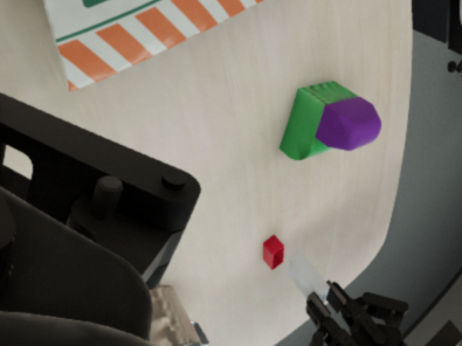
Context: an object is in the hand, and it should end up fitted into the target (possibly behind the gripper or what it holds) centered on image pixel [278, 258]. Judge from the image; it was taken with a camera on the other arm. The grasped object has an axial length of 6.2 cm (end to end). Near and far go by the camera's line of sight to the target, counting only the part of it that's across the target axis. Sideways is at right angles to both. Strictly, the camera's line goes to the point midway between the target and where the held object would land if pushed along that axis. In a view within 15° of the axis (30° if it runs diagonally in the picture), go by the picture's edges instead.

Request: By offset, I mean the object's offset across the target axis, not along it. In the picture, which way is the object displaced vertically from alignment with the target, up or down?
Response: Up
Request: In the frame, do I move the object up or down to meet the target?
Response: down
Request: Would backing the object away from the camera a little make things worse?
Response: Yes
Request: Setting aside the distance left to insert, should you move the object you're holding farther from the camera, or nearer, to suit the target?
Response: Nearer
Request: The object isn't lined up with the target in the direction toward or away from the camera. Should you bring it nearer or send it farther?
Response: Nearer
